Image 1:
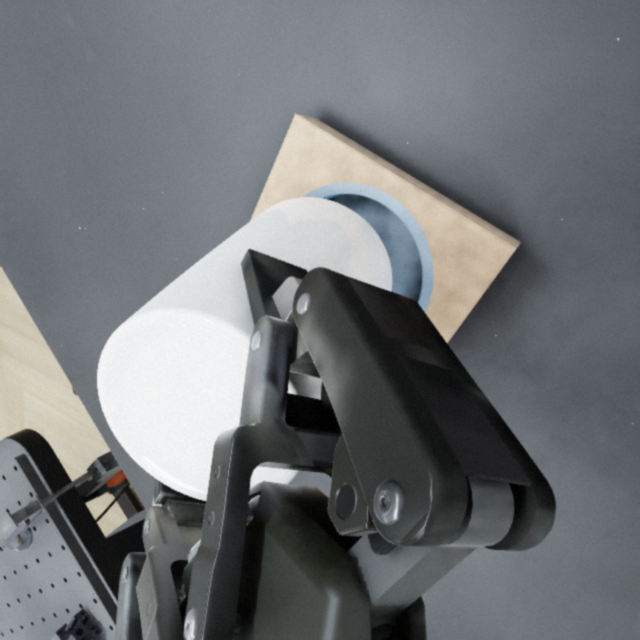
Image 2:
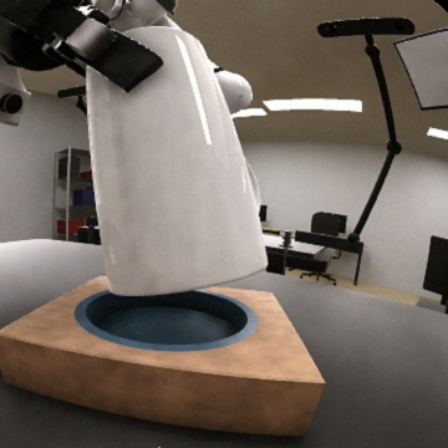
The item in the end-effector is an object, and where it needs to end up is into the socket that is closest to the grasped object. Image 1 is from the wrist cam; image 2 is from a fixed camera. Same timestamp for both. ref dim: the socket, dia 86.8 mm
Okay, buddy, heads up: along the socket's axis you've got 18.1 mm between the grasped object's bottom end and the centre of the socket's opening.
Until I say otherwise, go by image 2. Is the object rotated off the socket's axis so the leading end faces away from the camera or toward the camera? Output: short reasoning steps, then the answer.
If it were straight, the object would be seen about 78° from end-on
It's seen about 81° from end-on
Its back end leans 81 - 78 = 3° away from the camera, so its leading end points toward the camera
So: toward

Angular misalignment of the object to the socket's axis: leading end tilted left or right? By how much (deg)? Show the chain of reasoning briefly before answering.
Leading end at [188, 275]
50 mm back along its center line: [171, 182]
If it were straight, that would be at [193, 180]
The difference has a component of 22.5 px left
At about 1.94 px/mm, that's 22.5 / 1.94 = 11.6 mm
Its back end leans asin(11.6 / 50) = 13° that way, so its leading end points right
So: right, 13°

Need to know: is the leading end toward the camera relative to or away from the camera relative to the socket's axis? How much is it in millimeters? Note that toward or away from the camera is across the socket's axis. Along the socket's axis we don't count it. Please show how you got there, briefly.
Image 2: leading end at [188, 275], socket at [166, 308]
Image 1: leading end at [312, 277], socket at [345, 274]
Let g be the gap along the axis, d the offset away from image 2's camera, and s the offset to the right in image 2
s ≈ 10.3 mm
In image 2 it looks 18.2 mm out along the axis: 0.94 g + 0.33 d - 0.01 s = 18.2
In image 1 it looks -5.0 mm across the axis (down is positive): 0.69 d - 0.73 s = -5.0
Solving: g = 18.2 mm, d = 3.7 mm
So: away, 3.7 mm
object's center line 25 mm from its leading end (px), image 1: [298, 294]
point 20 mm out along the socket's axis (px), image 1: [329, 280]
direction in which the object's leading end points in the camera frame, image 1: [0.26, -0.40, 0.88]
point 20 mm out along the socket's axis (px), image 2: [168, 271]
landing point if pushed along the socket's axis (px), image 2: [185, 307]
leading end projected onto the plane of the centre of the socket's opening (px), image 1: [327, 272]
